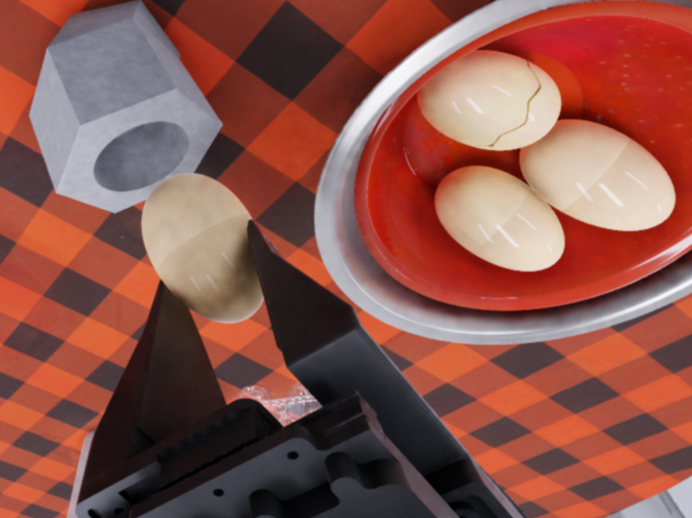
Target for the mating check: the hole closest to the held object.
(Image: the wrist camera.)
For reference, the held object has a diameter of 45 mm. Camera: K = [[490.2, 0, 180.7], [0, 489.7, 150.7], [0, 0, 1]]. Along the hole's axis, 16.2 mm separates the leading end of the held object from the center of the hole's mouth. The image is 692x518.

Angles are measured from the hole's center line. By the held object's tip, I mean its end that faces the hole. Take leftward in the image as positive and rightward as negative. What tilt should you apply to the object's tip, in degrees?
-4.5°
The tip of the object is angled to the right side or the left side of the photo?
It is angled to the left side.
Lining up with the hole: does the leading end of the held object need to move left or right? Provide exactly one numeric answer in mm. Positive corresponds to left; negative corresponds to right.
4.2
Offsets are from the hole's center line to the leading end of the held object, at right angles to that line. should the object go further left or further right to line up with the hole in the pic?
further left
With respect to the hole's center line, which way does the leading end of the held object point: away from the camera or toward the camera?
toward
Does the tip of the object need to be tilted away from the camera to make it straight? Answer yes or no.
yes
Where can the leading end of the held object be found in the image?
(165, 181)
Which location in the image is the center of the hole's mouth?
(142, 158)
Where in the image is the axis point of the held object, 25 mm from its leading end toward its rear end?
(195, 230)
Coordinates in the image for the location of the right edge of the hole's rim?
(188, 135)
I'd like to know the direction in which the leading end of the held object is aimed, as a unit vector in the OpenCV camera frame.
[-0.51, -0.79, 0.34]
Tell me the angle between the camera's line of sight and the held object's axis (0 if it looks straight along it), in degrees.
72.1
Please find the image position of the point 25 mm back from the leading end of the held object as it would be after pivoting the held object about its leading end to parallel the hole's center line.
(189, 228)
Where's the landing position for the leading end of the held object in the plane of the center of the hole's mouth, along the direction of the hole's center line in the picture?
(151, 154)
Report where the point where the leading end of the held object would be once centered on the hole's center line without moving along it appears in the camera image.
(156, 186)
